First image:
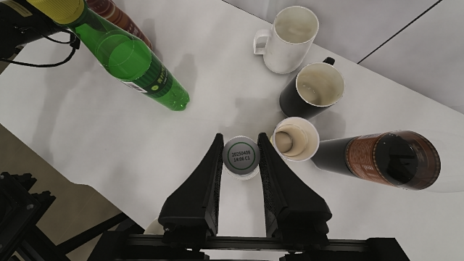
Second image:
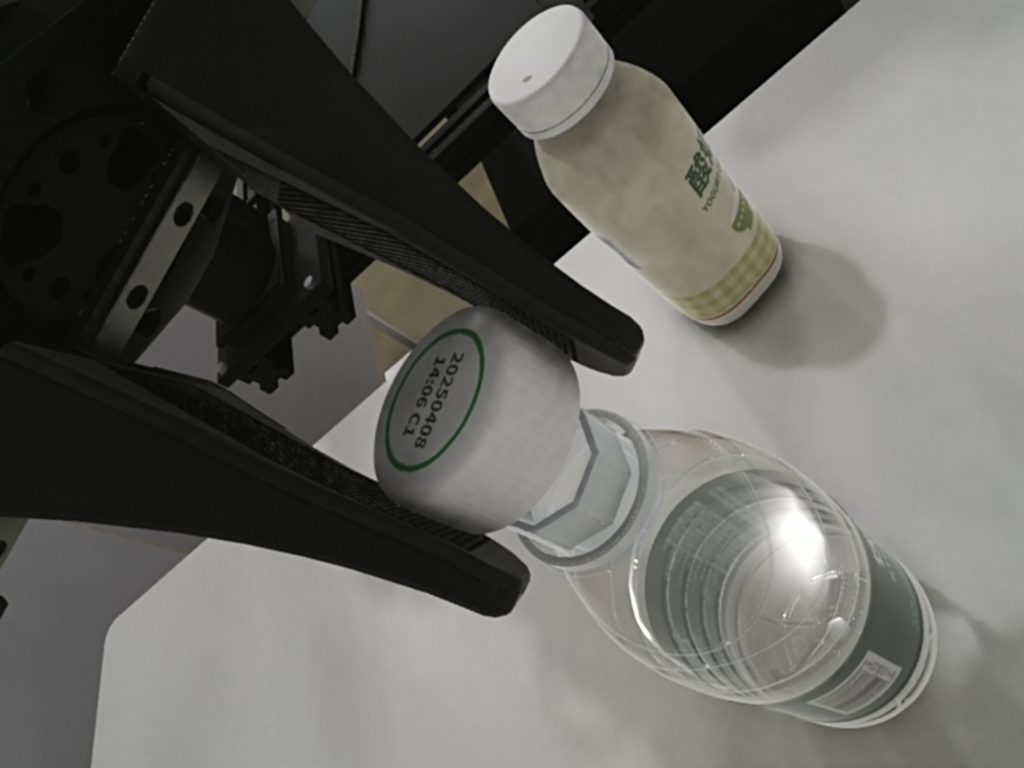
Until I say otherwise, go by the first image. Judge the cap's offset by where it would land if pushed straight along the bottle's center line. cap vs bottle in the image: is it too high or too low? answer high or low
high

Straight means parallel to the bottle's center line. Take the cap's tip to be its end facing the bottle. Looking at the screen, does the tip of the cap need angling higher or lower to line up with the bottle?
Lower

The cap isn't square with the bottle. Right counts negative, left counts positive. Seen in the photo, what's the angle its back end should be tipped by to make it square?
2°

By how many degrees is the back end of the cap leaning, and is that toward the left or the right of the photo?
2°, toward the right.

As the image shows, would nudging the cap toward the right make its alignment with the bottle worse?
No

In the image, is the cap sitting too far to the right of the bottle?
No
